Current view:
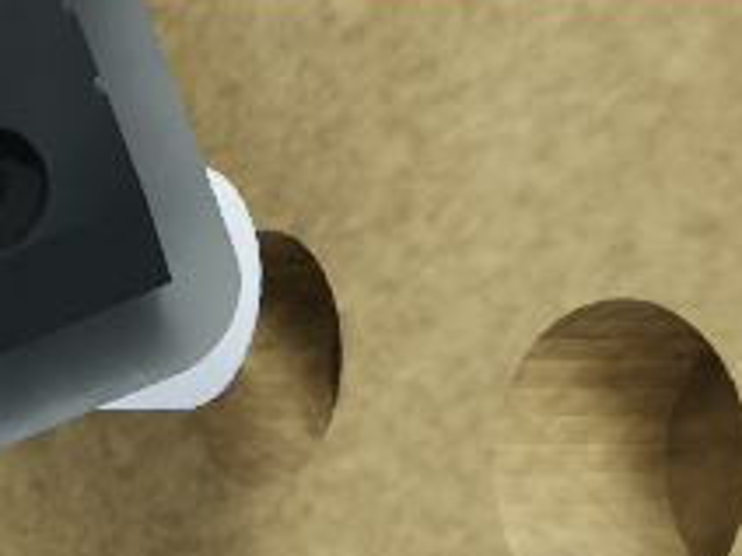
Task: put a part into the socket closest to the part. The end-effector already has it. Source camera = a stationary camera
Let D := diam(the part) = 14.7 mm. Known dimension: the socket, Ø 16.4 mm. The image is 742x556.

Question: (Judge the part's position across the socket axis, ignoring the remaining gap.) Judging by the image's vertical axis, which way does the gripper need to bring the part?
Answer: Down

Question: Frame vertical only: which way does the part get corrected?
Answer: Toward the bottom

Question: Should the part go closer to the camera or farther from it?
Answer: Farther
